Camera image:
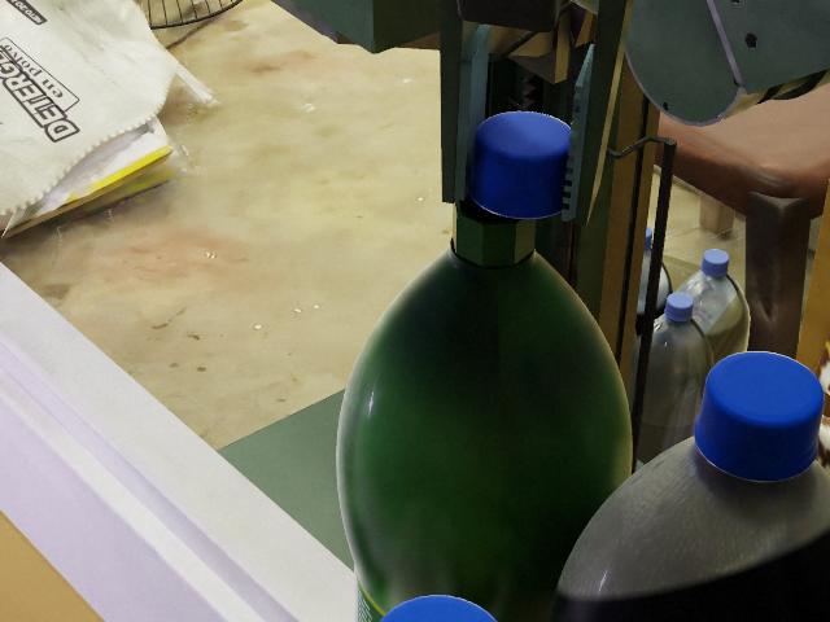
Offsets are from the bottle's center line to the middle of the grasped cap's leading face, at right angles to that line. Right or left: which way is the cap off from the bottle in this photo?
It's off to the right.
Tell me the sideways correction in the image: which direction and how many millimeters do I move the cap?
Left, 8 mm
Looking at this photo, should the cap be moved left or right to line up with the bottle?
It should be moved left.
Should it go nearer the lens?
No
